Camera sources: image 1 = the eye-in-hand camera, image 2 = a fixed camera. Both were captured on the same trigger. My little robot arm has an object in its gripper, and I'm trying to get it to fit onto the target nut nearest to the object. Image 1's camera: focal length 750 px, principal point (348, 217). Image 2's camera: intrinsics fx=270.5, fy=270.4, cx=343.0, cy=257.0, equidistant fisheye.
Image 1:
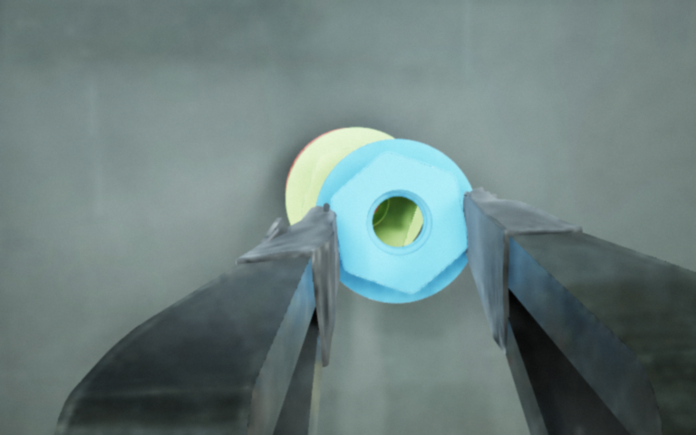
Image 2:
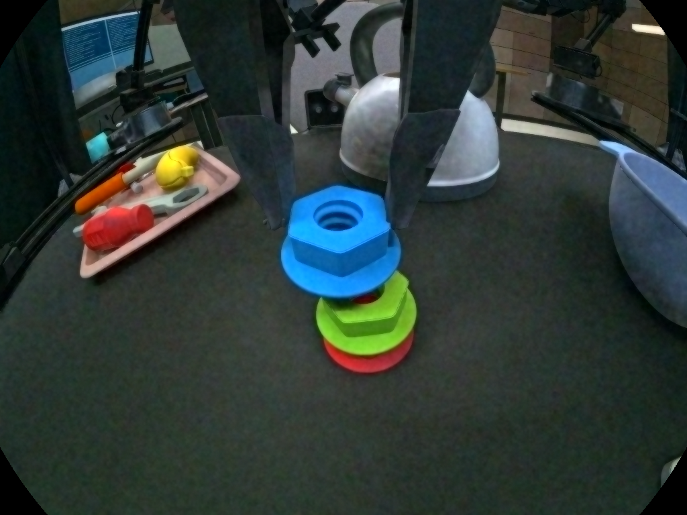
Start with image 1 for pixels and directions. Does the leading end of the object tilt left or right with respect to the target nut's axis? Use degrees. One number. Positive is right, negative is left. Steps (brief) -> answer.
Leading end at (396, 221)
10 mm back along its center line: (398, 222)
If it were straight, that would be at (402, 224)
The difference has a component of 4.0 px left
At about 5.06 px/mm, that's 4.0 / 5.06 = 0.8 mm
Its tail end leans asin(0.8 / 10) = 5° that way, so its leading end points right
Final answer: 5
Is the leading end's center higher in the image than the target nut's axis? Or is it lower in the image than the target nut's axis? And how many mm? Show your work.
Leading end at (396, 221), target nut at (361, 201)
Gap along the axis ≈ 11.6 mm
Pushed straight on, it lands at (389, 217)
Its miss has a component of 16.1 px down in the image
Scale that way ≈ 4.45 px/mm
Offset = 16.1 / 4.45 = 3.6 mm
Final answer: 3.6 mm lower
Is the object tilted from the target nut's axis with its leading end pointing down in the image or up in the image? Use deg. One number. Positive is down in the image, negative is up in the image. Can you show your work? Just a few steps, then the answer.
Leading end at (396, 221)
10 mm back along its center line: (398, 222)
If it were straight, that would be at (402, 224)
The difference has a component of 2.5 px up in the image
At about 5.08 px/mm, that's 2.5 / 5.08 = 0.5 mm
Its tail end leans asin(0.5 / 10) = 3° that way, so its leading end points down in the image
Final answer: 3
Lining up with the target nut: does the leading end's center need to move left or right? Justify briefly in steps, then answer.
Leading end at (396, 221), target nut at (361, 201)
Gap along the axis ≈ 11.6 mm
Pushed straight on, it lands at (389, 217)
Its miss has a component of 28.1 px right
Scale that way ≈ 4.43 px/mm
Offset = 28.1 / 4.43 = 6.3 mm
Final answer: left
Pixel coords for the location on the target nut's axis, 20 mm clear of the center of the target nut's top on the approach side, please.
(369, 206)
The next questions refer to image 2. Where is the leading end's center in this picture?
(340, 250)
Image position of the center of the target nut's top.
(363, 286)
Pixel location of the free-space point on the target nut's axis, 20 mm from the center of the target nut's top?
(359, 235)
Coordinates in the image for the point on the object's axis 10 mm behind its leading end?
(338, 223)
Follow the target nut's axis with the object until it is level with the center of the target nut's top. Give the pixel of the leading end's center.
(345, 277)
